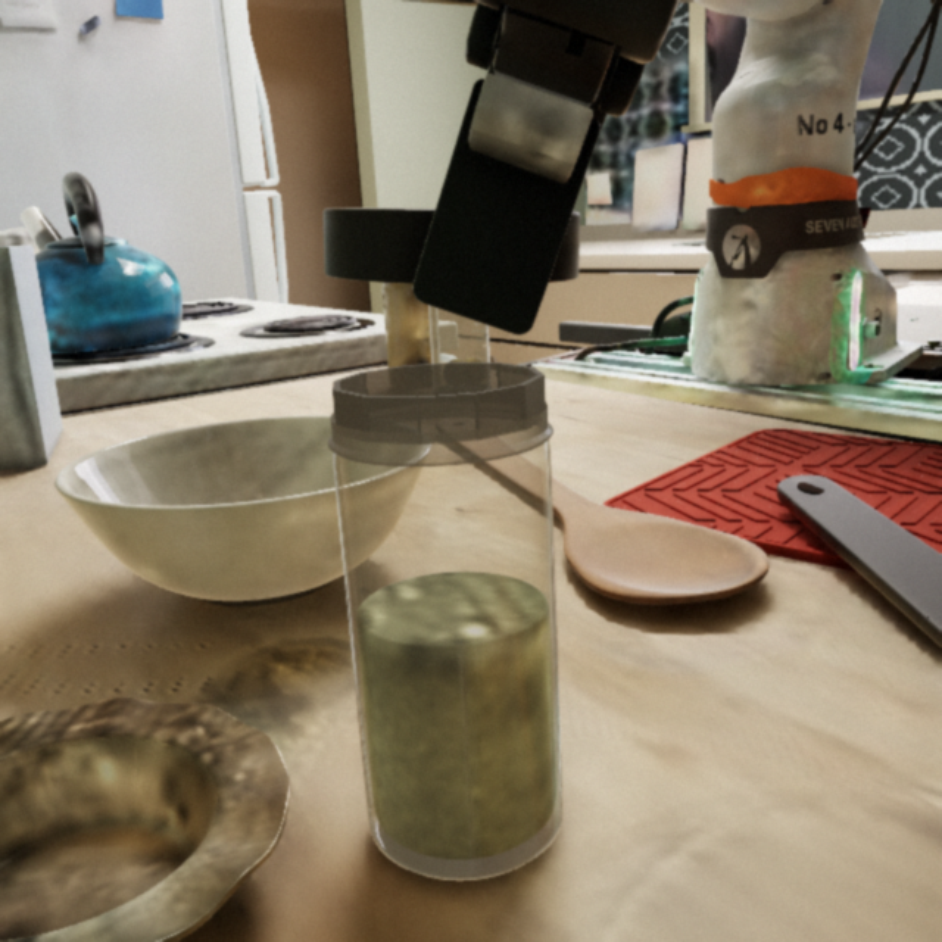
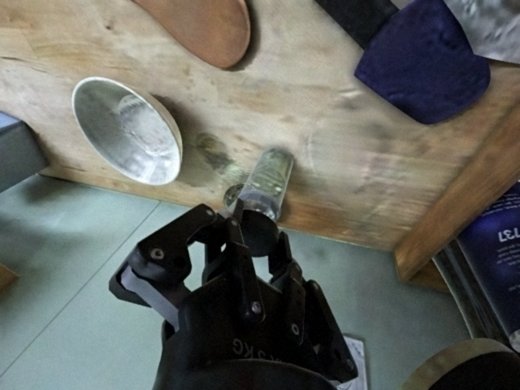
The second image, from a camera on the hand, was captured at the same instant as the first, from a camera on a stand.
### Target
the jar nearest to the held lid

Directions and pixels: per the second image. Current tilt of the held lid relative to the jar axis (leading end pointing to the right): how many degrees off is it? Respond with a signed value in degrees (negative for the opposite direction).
-2
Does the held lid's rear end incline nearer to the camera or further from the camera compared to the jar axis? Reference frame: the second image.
Nearer
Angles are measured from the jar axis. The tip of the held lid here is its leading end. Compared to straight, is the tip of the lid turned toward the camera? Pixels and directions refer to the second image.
No
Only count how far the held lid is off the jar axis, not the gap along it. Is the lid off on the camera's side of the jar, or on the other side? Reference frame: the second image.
the camera's side
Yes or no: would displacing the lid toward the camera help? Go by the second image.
No
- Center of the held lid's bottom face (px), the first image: (452,274)
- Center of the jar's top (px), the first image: (437,376)
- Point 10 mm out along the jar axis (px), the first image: (434,328)
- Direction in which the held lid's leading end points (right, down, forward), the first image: [-0.01, 0.96, 0.27]
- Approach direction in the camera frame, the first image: [0.06, 0.96, 0.27]
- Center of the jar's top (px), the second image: (254,214)
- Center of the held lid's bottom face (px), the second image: (251,229)
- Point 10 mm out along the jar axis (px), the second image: (251,222)
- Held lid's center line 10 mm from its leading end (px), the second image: (249,238)
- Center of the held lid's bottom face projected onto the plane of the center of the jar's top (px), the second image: (257,213)
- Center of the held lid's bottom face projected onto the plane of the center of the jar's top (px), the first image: (458,376)
